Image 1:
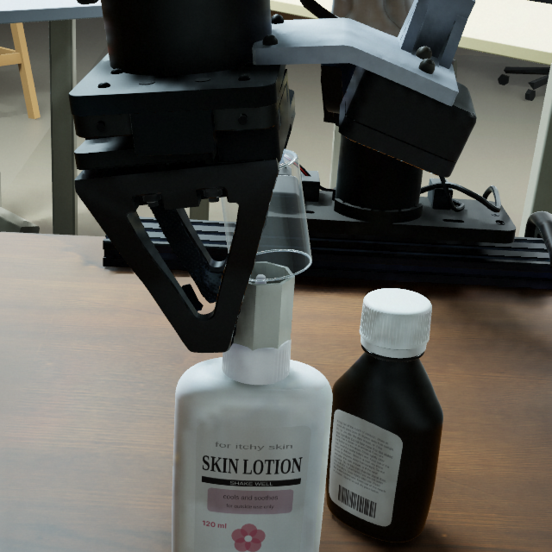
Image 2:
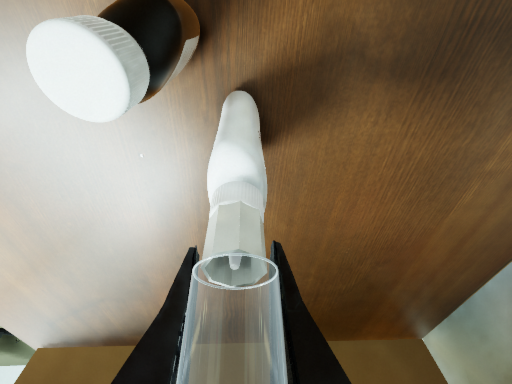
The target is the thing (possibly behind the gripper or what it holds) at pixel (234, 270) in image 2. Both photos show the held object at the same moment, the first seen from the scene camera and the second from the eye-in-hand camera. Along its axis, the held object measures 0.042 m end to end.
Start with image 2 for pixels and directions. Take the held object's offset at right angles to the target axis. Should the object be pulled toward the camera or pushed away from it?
pushed
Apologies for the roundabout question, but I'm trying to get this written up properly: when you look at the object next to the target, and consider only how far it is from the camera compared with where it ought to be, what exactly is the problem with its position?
It's too close to the camera
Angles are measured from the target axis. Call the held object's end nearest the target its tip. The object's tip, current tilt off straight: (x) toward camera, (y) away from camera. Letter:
x
